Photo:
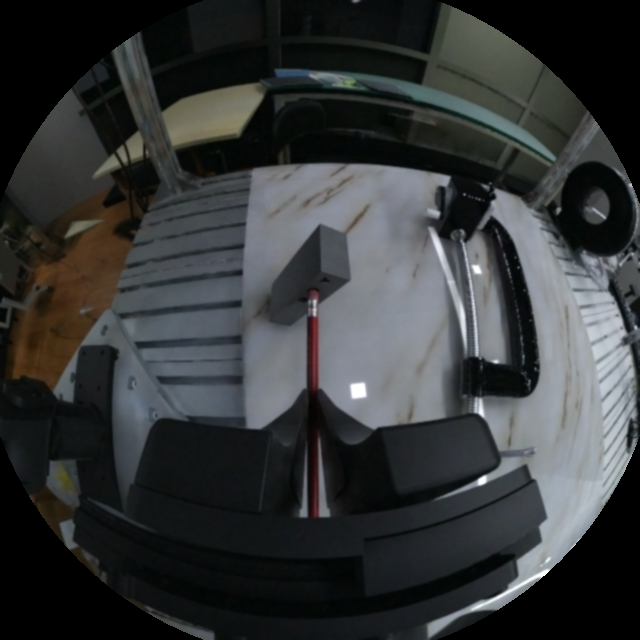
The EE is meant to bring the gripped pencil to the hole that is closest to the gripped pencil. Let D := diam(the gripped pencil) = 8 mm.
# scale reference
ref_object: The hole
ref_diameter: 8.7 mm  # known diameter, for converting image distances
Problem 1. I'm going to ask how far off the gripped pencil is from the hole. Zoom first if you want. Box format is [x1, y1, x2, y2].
[250, 250, 350, 350]
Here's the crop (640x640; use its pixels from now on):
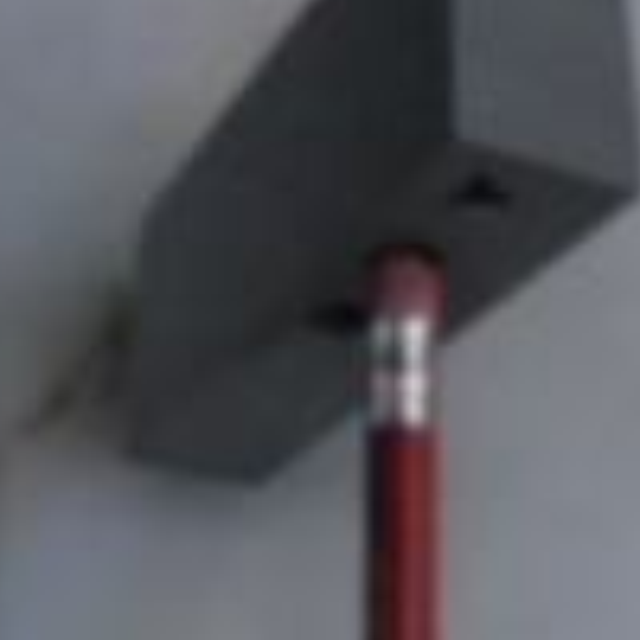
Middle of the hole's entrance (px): [403, 261]
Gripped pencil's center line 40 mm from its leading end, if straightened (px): [404, 621]
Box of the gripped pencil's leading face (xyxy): [369, 253, 434, 282]
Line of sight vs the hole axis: 61 degrees

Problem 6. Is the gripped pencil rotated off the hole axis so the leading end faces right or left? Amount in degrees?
Right, 1 degree
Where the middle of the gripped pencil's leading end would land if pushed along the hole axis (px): [402, 261]
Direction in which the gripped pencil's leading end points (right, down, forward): [-0.01, -0.94, 0.33]
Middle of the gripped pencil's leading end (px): [402, 268]
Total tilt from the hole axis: 3 degrees
